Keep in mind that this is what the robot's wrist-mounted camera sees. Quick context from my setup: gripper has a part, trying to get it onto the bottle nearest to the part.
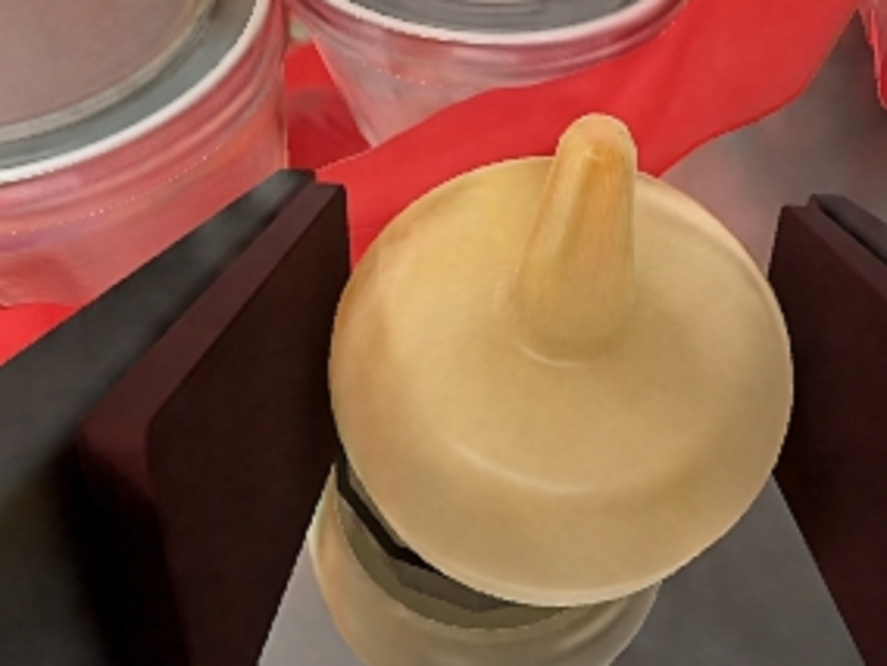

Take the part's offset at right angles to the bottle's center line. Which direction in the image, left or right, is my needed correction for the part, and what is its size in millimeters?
Left, 7 mm
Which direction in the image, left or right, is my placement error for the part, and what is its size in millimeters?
Right, 7 mm
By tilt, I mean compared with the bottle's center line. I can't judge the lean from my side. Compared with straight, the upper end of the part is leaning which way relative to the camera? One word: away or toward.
toward
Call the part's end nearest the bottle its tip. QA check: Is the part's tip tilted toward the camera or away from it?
The tip is tilted 6° away from the camera.
